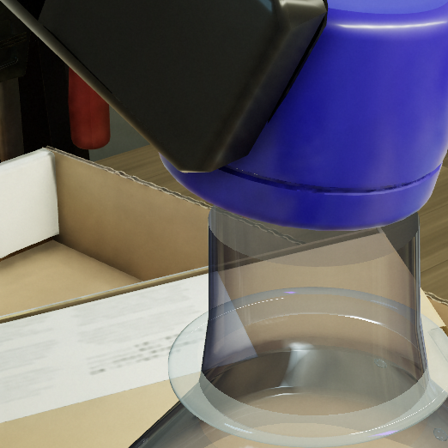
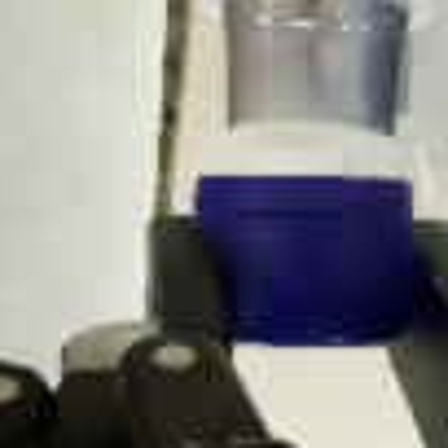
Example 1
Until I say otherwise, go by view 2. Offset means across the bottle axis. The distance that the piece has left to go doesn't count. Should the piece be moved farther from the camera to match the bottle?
Yes
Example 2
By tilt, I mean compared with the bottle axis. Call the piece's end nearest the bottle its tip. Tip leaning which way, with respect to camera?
Toward the camera.
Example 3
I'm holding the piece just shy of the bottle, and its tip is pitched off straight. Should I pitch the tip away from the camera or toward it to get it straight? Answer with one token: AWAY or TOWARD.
AWAY
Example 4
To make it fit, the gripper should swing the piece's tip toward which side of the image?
Right
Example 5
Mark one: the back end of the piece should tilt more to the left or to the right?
left
